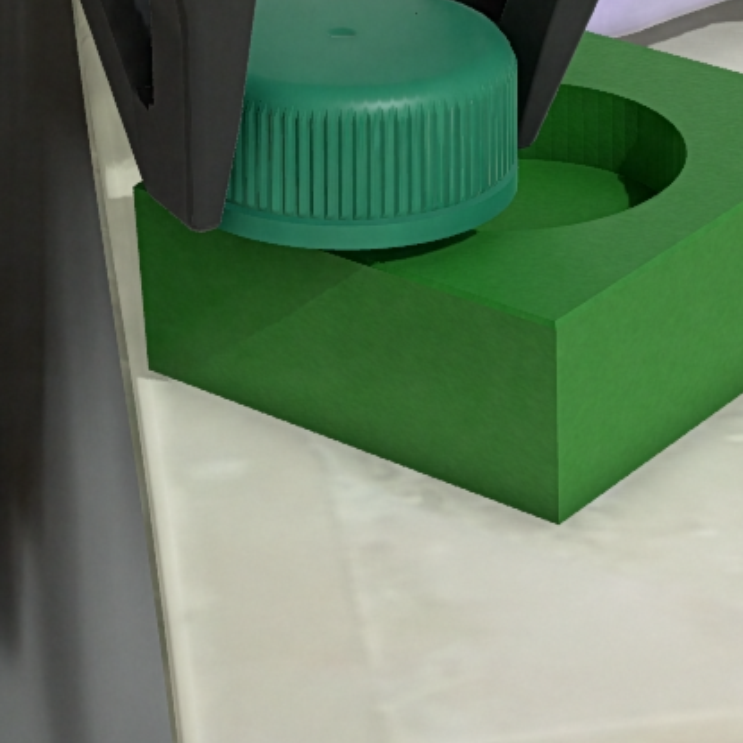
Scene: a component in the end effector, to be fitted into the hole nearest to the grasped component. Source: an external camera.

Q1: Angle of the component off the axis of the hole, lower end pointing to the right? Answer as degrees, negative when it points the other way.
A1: -3

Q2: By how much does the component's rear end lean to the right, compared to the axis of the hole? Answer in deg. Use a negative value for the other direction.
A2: 3

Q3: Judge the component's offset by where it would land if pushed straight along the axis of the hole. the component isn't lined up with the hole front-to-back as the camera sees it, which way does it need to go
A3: back, away from the camera

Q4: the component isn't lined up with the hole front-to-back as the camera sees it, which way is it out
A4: forward, toward the camera

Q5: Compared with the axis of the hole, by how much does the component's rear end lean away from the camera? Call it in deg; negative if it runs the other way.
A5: 2
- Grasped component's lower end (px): (343, 178)
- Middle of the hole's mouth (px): (508, 152)
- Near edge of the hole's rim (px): (515, 230)
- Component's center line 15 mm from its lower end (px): (343, 64)
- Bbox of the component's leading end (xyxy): [167, 114, 517, 249]
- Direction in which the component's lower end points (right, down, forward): [-0.04, 0.90, 0.43]
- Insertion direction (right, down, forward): [0.01, 0.88, 0.47]
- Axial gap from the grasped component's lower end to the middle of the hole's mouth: 3 mm
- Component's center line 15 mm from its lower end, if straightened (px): (337, 66)
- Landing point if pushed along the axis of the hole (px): (344, 197)
